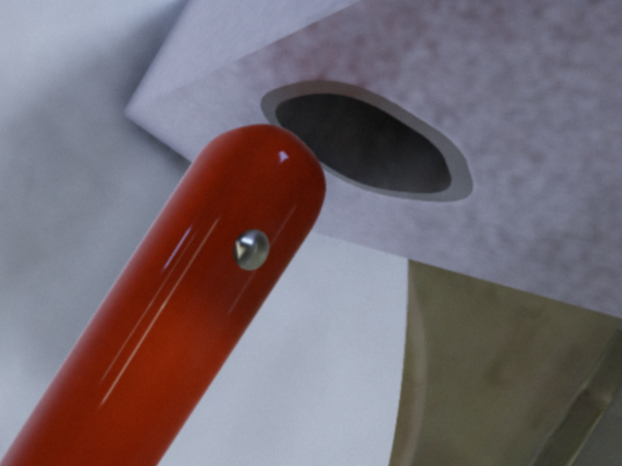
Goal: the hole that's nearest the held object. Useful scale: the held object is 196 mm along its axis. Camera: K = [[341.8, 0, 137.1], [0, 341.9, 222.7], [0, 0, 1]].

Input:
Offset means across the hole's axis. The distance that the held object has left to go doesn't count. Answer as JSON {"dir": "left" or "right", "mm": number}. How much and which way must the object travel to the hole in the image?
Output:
{"dir": "right", "mm": 8.1}

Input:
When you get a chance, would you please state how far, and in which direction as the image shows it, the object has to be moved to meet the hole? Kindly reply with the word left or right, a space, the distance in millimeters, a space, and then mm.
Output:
right 8.1 mm

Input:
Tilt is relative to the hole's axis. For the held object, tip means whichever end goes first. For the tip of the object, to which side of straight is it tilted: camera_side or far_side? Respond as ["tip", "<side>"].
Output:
["tip", "far_side"]

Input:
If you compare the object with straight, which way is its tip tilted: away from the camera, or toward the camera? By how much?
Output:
Away from the camera, 7 degrees

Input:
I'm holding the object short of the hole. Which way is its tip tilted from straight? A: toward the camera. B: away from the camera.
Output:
B
